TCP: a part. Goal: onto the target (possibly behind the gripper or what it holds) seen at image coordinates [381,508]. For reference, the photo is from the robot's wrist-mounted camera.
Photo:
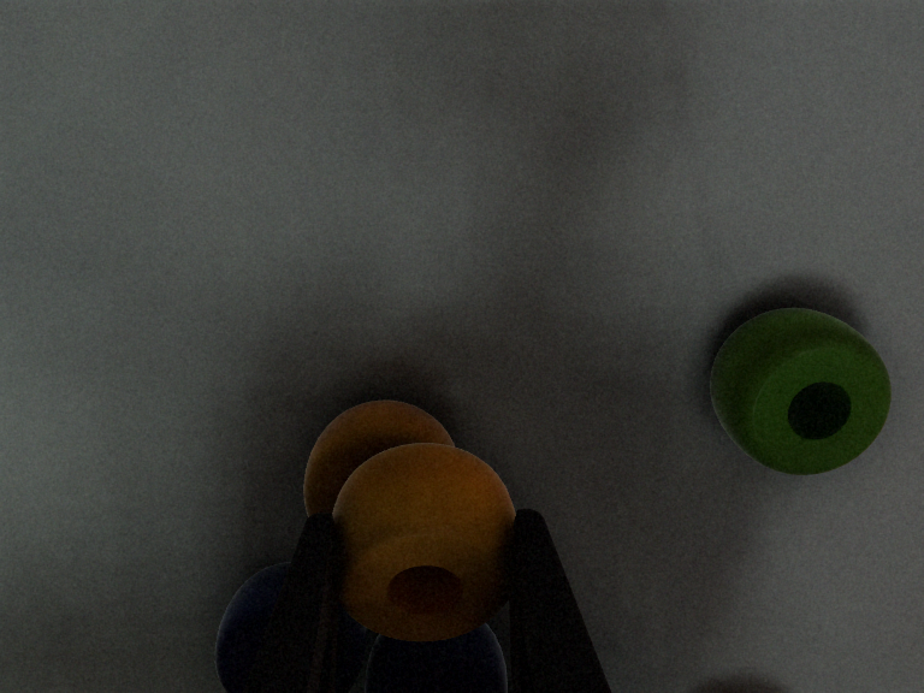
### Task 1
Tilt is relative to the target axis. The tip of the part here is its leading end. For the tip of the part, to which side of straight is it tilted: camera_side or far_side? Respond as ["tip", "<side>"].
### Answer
["tip", "camera_side"]
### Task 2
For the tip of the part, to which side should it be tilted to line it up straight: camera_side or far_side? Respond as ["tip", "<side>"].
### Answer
["tip", "far_side"]
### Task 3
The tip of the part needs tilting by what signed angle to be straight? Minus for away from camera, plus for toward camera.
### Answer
-15°
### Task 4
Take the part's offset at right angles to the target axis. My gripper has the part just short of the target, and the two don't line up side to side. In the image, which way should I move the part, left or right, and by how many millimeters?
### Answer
Left, 7 mm
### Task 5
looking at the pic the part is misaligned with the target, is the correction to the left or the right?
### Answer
to the left
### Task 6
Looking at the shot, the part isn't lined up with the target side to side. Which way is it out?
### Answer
Right
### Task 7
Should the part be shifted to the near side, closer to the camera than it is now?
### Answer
No
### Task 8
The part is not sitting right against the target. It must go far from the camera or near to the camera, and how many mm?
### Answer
Far from the camera, by 7 mm.
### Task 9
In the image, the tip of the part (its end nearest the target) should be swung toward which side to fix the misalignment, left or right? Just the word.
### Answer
right
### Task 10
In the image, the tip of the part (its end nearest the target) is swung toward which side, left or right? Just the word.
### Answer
left
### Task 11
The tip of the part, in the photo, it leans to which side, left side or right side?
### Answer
left
